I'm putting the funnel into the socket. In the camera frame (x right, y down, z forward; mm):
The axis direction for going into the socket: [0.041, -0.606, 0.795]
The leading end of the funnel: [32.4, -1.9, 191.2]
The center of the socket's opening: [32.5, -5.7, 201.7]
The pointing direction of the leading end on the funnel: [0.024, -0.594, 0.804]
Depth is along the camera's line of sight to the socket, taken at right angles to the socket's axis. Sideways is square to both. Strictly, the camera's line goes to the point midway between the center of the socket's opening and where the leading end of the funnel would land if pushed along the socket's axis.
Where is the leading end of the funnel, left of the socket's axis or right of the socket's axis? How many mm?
Right, 1.1 mm
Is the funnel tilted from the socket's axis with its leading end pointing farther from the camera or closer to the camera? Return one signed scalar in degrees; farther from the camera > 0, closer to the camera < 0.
1
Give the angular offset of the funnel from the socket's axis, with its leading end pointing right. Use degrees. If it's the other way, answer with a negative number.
-1
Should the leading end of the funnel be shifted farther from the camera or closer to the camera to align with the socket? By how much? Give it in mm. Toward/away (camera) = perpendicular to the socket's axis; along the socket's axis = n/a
Farther, 3.2 mm
